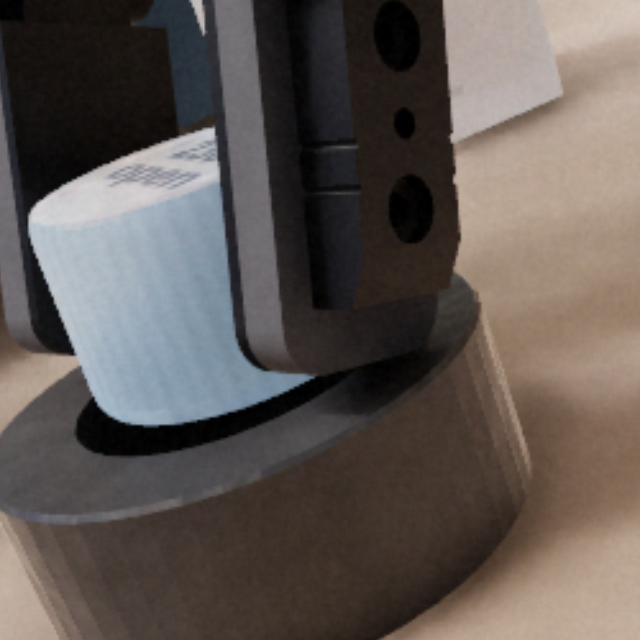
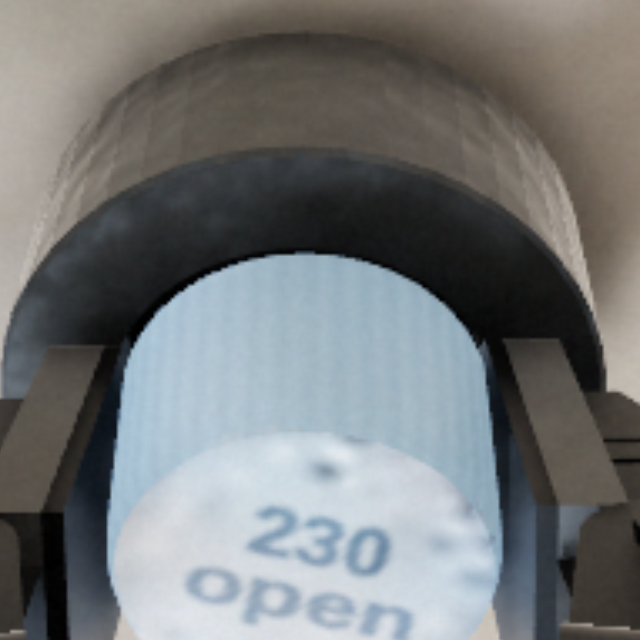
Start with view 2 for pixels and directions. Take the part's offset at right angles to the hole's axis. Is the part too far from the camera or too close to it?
Too close to the camera, by 2.2 mm.
